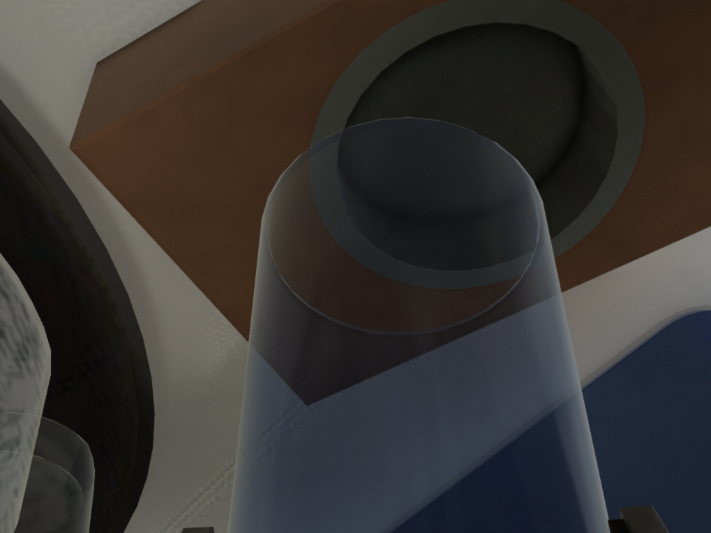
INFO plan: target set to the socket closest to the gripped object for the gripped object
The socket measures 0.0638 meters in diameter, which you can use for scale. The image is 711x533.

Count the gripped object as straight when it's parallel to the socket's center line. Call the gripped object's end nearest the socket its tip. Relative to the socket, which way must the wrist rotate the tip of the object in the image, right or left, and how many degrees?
Left, 8 degrees
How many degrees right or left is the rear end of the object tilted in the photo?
8° left.
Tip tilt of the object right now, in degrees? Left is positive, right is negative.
-8°
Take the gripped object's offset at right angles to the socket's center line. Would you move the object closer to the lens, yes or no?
Yes
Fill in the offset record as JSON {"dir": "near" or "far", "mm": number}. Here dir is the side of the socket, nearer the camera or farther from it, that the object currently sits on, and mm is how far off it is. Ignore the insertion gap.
{"dir": "far", "mm": 6}
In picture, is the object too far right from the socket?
No
